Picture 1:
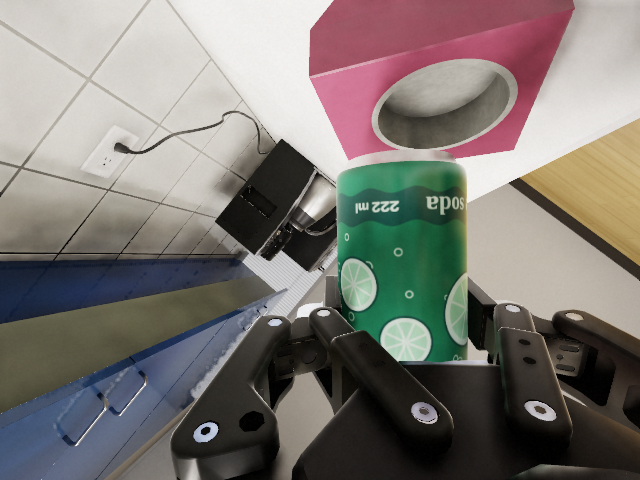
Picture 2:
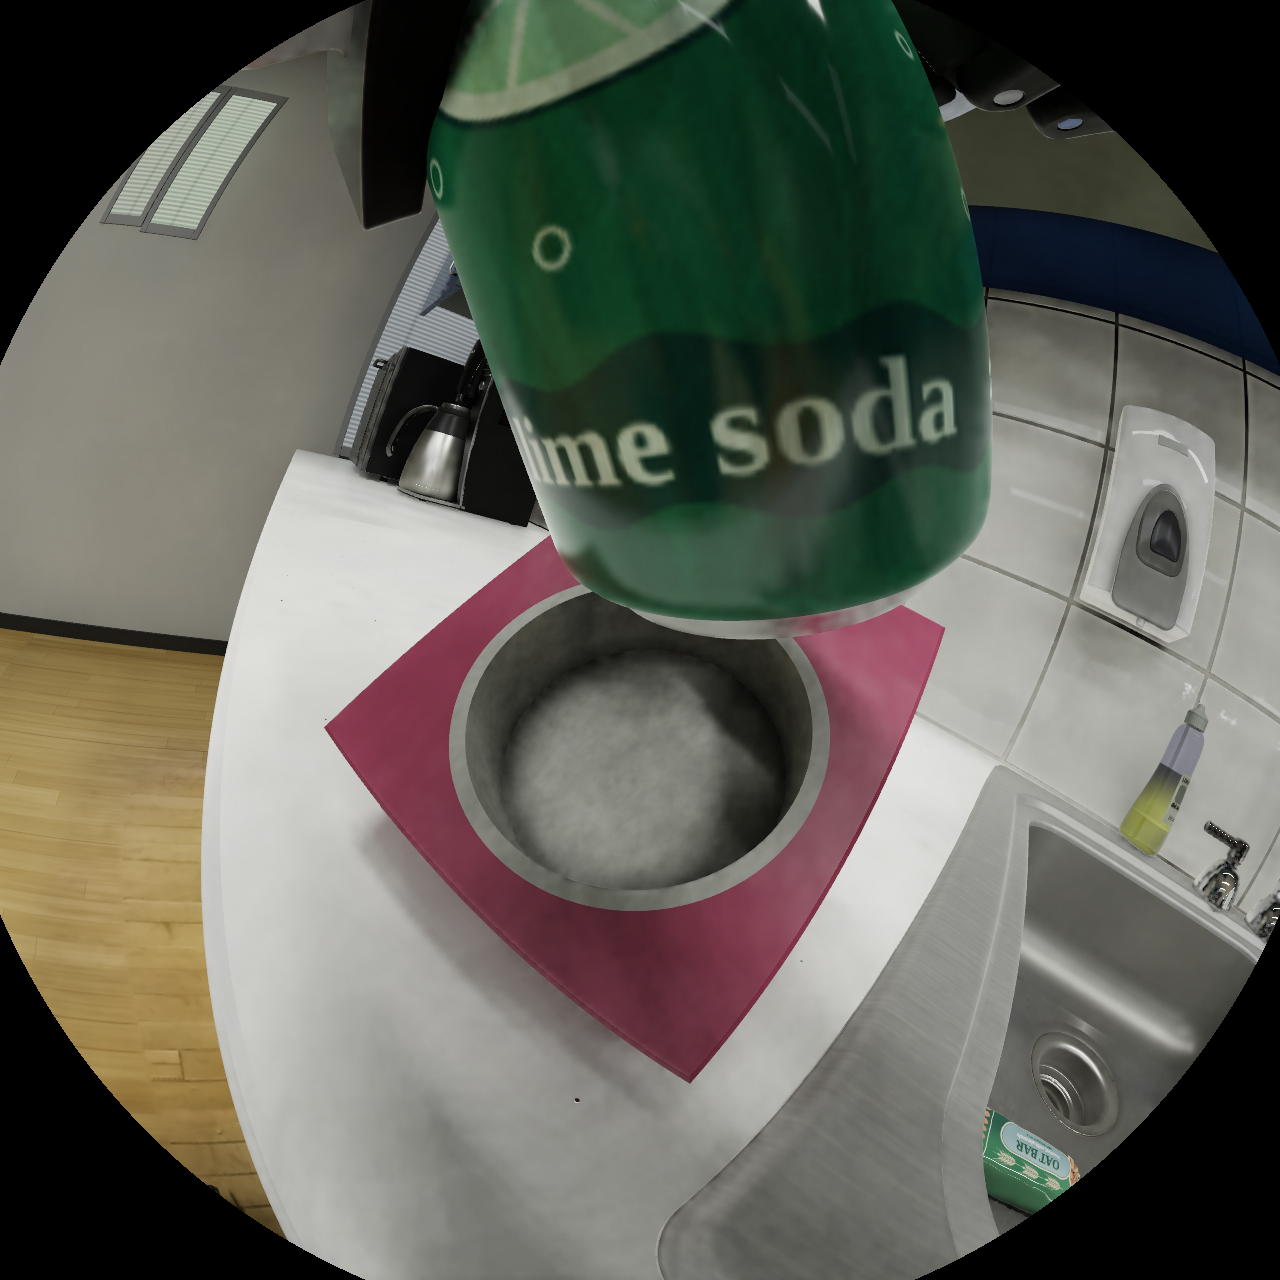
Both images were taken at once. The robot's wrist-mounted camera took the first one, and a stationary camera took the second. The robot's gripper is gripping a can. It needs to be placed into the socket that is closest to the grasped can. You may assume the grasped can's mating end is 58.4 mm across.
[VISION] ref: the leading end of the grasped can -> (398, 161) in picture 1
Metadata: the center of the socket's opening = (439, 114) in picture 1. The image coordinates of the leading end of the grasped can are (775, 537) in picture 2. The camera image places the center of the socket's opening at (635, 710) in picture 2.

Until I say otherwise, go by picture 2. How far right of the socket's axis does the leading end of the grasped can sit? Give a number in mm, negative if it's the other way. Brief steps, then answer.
Leading end at (775, 537), socket at (635, 710)
Gap along the axis ≈ 28.9 mm
Pushed straight in, it lands at (751, 659)
Its miss has a component of 113.0 px right
Scale that way ≈ 5.6 px/mm
Offset = 113.0 / 5.6 = 20.2 mm
Final answer: 20.2
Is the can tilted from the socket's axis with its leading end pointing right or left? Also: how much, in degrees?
13° right
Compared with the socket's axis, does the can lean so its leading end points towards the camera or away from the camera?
Towards
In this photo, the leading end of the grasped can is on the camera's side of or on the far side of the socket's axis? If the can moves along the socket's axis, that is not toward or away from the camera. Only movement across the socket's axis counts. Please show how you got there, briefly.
Picture 2: leading end at (775, 537), socket at (635, 710)
Picture 1: leading end at (398, 161), socket at (439, 114)
Let g be the gap along the axis, d the offset away from picture 2's camera, and s the offset to the right in picture 2
s ≈ 20.2 mm
In picture 2 it looks 21.3 mm out along the axis: 0.51 g + 0.83 d - 0.2 s = 21.3
In picture 1 it looks 15.9 mm out along the axis: 0.81 g + 0.26 d - 0.53 s = 15.9
Solving: g = 28.7 mm, d = 12.9 mm
Final answer: Far side
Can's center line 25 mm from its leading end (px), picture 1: (398, 214)
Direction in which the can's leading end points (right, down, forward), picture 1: [-0.02, -1.00, -0.03]
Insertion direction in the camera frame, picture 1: [0.01, -0.96, 0.29]
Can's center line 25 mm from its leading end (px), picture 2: (744, 360)
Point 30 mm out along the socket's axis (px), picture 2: (619, 585)
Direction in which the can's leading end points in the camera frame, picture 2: [0.26, 0.78, 0.57]
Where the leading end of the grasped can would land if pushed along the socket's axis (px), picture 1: (394, 109)
